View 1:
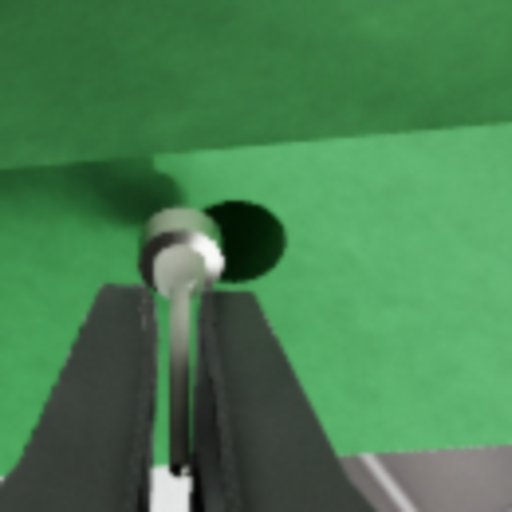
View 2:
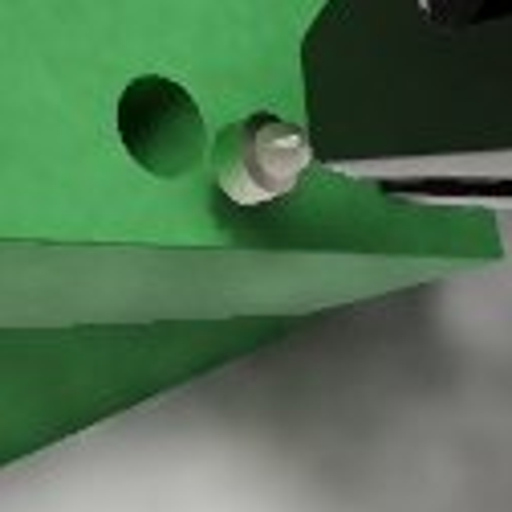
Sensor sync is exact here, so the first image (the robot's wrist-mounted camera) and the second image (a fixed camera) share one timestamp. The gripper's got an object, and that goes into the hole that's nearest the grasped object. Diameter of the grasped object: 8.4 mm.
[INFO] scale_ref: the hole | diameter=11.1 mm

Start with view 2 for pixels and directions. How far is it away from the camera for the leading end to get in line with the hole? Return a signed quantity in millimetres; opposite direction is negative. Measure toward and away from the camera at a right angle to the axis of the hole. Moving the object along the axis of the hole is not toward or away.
-3
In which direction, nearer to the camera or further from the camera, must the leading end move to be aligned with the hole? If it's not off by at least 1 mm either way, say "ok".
Nearer
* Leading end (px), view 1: [180, 241]
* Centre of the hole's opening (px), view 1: [234, 242]
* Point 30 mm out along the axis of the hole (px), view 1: [246, 445]
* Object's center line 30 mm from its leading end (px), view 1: [180, 442]
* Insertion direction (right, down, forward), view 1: [0.04, -0.65, 0.76]
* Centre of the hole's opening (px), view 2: [163, 125]
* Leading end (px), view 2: [243, 162]
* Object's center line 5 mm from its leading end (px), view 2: [278, 150]
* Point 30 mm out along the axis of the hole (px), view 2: [394, 10]
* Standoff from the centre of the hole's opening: 5 mm
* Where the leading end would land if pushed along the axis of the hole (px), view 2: [207, 177]
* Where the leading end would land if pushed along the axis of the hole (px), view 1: [179, 210]
